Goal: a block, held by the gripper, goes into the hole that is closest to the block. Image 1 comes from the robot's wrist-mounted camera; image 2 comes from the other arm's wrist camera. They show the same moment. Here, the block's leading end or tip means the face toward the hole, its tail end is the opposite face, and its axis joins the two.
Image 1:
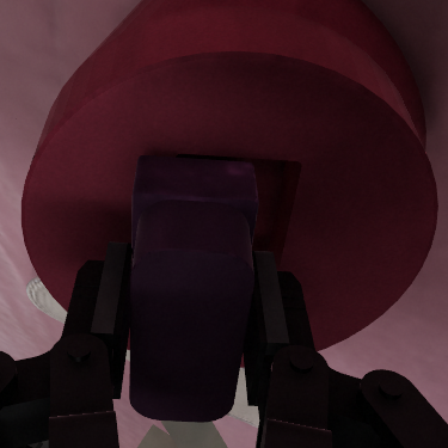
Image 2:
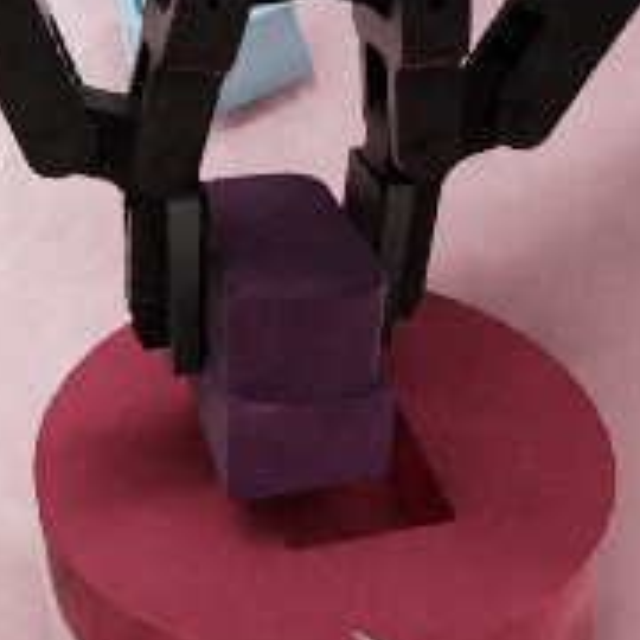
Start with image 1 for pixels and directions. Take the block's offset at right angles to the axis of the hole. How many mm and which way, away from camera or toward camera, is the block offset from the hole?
4.2 mm toward the camera.
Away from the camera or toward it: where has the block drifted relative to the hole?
Toward it
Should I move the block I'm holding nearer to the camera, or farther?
I should move it farther.
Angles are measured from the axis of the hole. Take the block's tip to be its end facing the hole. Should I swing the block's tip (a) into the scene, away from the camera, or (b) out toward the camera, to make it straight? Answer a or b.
b
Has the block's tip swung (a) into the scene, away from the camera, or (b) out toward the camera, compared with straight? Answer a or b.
a
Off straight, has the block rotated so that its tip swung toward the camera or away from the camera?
Away from the camera
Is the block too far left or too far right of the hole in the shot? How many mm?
Left, 11.7 mm
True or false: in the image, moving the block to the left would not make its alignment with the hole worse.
False
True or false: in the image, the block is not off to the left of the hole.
False
